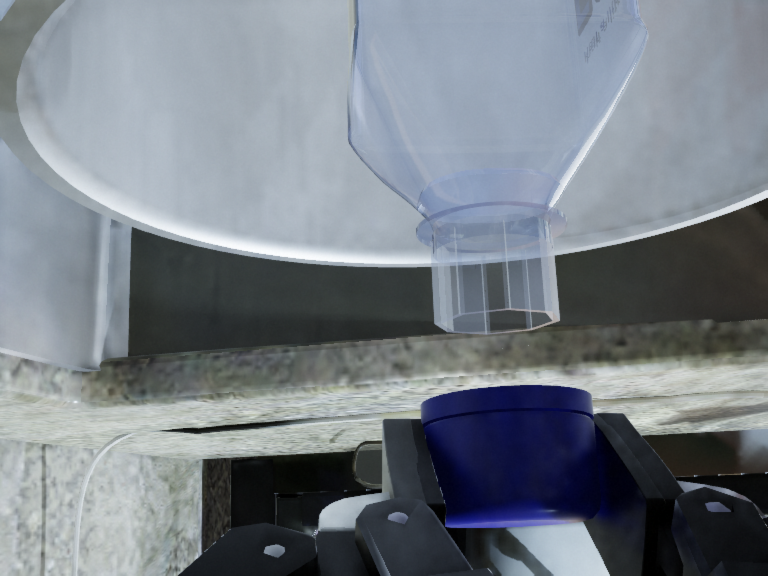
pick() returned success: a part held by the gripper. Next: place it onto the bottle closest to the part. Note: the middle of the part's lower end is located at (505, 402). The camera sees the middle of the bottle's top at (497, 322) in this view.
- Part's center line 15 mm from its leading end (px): (511, 484)
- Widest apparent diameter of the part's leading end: 171 px
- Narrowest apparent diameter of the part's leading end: 30 px
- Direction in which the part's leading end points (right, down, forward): [-0.03, -0.95, 0.31]
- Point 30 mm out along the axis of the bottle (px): (507, 469)
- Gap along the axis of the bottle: 18.4 mm
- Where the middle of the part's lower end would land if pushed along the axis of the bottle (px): (498, 306)

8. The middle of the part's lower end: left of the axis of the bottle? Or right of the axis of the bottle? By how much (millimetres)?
0.4 mm right

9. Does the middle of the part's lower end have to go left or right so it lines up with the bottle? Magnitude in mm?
0.4 mm left

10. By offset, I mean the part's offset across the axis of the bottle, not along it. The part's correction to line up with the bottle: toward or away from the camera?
Away

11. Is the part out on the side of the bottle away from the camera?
No

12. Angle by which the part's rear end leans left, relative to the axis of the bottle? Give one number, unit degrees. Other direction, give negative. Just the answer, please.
0

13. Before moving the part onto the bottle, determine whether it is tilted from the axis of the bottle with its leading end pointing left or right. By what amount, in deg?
0°

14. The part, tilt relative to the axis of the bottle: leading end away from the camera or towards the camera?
Away

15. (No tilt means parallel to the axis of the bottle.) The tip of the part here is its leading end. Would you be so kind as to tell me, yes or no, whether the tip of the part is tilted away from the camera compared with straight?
Yes
